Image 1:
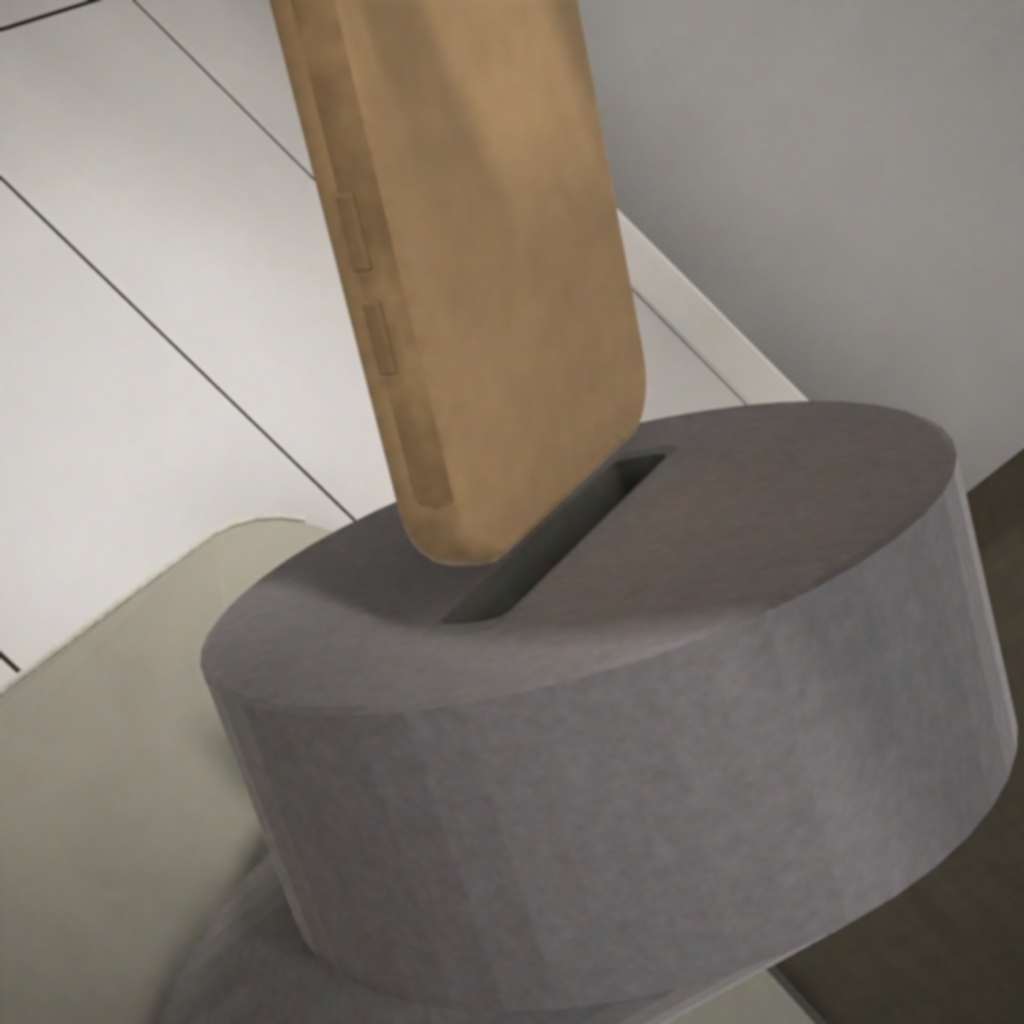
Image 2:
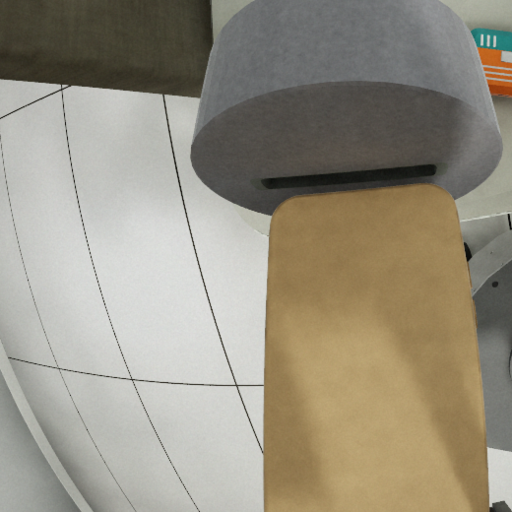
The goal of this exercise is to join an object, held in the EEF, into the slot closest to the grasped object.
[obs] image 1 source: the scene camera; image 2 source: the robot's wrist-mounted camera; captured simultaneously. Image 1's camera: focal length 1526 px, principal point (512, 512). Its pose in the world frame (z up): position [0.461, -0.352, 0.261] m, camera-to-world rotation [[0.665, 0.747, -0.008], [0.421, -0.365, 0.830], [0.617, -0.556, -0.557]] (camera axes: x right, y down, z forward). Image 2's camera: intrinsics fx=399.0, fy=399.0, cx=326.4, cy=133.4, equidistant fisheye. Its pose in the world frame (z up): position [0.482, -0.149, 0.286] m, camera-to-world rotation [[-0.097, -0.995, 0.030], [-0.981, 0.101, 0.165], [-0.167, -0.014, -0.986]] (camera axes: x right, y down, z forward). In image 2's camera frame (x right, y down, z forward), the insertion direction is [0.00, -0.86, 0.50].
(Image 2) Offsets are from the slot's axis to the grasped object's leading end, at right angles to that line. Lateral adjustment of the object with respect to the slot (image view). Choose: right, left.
Left

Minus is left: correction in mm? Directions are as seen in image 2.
-5.6 mm

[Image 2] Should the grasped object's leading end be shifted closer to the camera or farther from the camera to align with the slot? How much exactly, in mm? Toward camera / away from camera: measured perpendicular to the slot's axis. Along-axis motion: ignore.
Farther, 2.7 mm

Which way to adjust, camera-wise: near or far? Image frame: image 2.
Far.

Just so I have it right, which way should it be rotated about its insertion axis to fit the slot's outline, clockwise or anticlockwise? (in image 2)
Anticlockwise

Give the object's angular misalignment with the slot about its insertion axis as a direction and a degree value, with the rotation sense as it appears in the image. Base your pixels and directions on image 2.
clockwise 2 deg

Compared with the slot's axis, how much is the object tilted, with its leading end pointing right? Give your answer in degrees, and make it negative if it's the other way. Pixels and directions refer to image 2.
-1

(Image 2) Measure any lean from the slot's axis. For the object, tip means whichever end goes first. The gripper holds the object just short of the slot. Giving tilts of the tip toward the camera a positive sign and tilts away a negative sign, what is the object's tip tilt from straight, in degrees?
-6°
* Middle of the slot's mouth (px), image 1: (566, 529)
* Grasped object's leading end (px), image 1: (550, 496)
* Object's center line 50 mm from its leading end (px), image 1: (486, 204)
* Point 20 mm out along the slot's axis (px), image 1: (534, 421)
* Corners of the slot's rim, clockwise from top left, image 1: (435, 626), (616, 460), (671, 451), (500, 619)
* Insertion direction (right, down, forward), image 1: [0.28, 0.92, 0.26]
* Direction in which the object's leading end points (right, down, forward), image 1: [0.21, 0.92, 0.34]
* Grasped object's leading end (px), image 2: (361, 192)
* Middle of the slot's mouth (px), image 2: (347, 177)
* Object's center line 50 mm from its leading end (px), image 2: (368, 313)
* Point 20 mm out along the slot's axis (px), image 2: (348, 222)
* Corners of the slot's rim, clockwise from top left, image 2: (258, 179), (437, 163), (435, 175), (267, 189)
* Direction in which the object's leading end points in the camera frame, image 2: [-0.02, -0.81, 0.59]
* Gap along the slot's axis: 8.2 mm
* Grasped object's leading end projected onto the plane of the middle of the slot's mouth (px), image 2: (360, 174)
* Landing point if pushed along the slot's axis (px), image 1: (563, 541)

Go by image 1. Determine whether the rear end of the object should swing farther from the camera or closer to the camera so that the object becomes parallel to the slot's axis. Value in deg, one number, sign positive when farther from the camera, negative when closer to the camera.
4
